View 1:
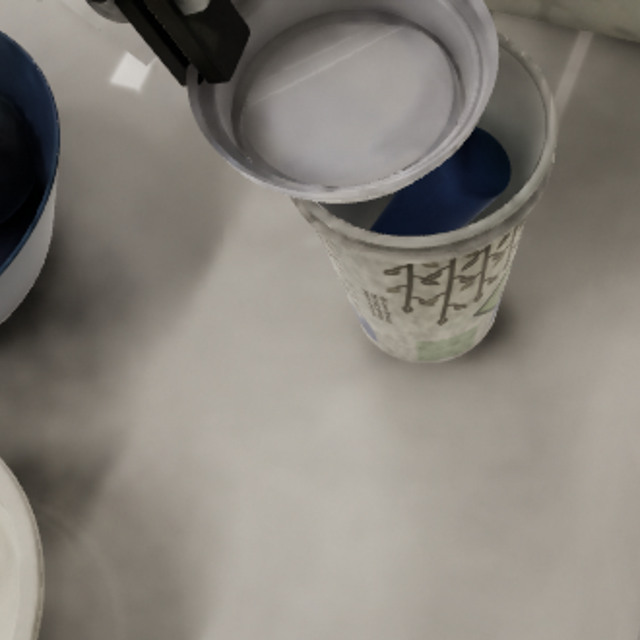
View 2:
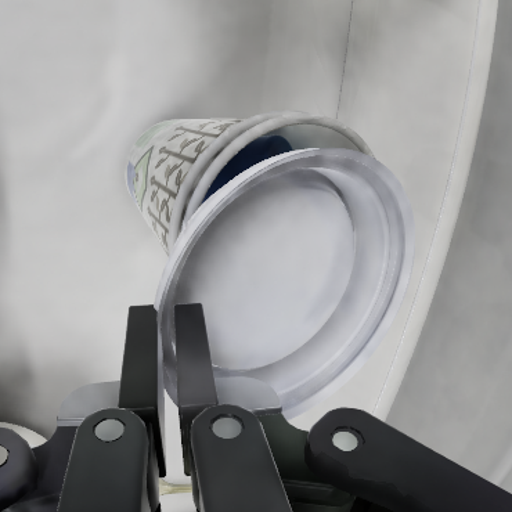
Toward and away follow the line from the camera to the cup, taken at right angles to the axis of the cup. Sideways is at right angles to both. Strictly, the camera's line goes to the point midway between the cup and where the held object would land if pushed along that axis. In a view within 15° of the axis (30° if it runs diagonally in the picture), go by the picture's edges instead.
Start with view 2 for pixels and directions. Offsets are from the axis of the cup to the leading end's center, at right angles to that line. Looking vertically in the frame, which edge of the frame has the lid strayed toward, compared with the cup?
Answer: The bottom edge

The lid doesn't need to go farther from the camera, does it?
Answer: Yes, it does.

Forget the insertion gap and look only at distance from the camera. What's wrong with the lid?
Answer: Too close to the camera.
